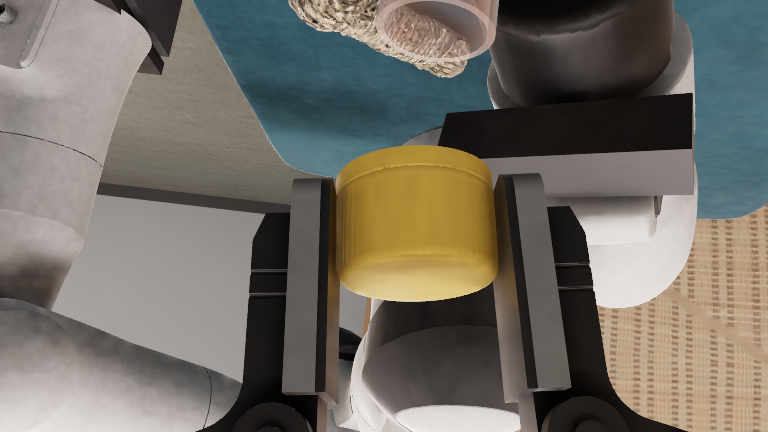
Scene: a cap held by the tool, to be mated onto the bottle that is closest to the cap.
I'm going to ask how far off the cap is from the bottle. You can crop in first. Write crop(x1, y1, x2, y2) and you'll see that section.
crop(290, 0, 670, 380)
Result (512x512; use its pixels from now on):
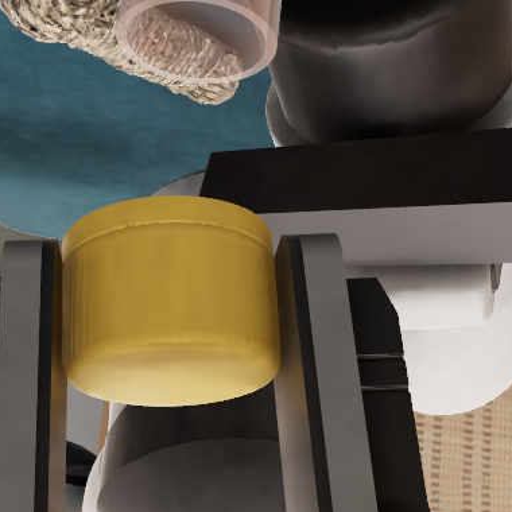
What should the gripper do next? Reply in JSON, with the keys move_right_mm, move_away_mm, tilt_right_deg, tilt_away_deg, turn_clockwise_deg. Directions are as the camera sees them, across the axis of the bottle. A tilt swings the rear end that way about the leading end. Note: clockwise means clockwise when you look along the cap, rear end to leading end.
{"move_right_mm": 0.6, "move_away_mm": 0.1, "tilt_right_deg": -8, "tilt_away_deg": 8, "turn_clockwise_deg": 0}
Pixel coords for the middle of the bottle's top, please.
[195, 43]
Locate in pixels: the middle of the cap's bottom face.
[167, 246]
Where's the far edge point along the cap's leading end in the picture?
[164, 288]
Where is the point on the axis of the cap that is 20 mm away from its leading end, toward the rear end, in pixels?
[171, 378]
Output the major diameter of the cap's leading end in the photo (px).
210 px
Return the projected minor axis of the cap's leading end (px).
92 px
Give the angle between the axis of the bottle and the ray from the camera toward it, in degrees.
59°
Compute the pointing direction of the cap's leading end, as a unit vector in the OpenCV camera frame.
[-0.01, -0.92, 0.39]
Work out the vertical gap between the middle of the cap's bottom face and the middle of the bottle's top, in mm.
33.7 mm
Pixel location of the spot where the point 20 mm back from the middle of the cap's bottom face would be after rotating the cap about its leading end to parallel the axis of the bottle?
[150, 381]
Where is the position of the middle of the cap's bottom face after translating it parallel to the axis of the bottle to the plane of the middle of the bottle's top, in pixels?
[191, 42]
